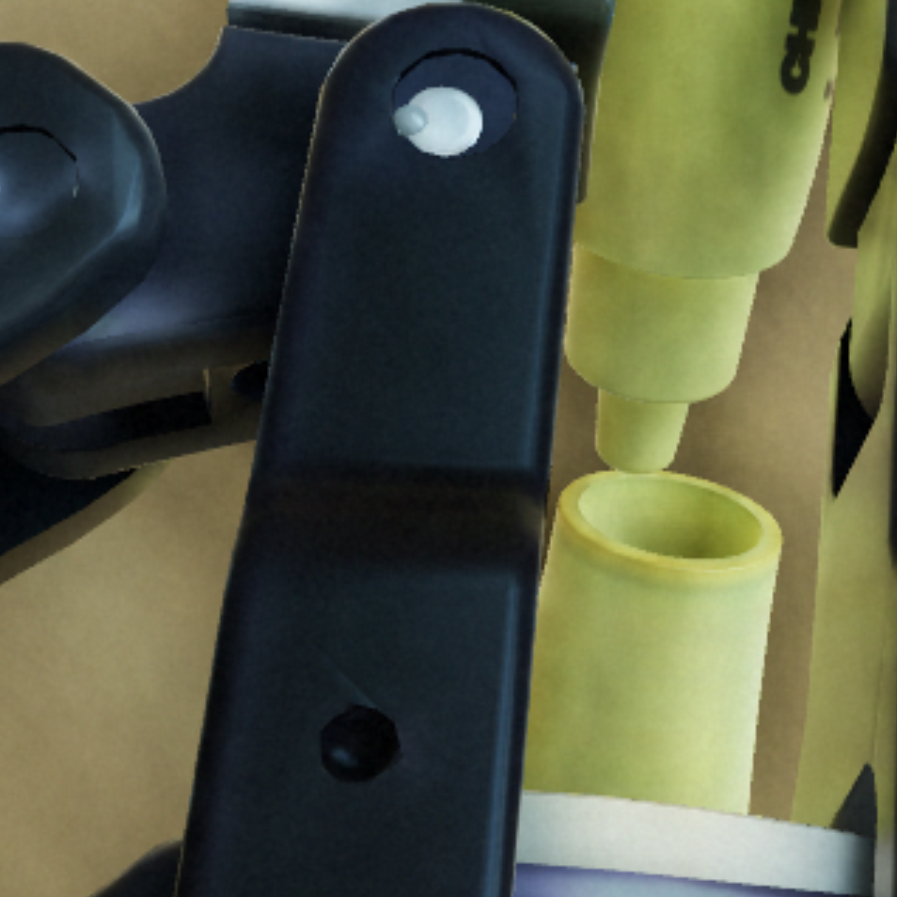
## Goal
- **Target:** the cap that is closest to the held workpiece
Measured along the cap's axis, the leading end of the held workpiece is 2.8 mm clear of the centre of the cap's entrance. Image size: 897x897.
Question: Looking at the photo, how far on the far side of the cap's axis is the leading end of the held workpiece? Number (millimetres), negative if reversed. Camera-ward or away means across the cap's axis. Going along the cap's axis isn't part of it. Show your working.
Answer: Leading end at (630, 478), cap at (671, 516)
Gap along the axis ≈ 2.8 mm
Pushed straight in, it lands at (623, 516)
Its miss has a component of 8.5 px closer to the camera
Scale that way ≈ 6.17 px/mm
Offset = 8.5 / 6.17 = 1.4 mm
So: -1.4
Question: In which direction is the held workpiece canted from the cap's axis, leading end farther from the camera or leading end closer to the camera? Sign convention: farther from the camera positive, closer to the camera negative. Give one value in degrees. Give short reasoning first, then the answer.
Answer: If it were straight, the held workpiece would be seen about 67° from end-on
It's seen about 58° from end-on
Its tail end leans 67 - 58 = 9° closer to the camera, so its leading end points farther from the camera
So: +9
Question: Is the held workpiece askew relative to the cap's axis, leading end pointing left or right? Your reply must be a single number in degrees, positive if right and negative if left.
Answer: +1
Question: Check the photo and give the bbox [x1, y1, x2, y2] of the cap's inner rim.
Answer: [580, 476, 761, 559]
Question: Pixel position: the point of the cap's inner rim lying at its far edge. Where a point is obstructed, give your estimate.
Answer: (677, 480)
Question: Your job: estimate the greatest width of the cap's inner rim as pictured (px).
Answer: 185 px
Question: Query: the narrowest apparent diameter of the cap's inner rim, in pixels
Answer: 76 px
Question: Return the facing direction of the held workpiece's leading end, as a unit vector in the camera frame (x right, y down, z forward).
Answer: [-0.16, 0.92, 0.35]
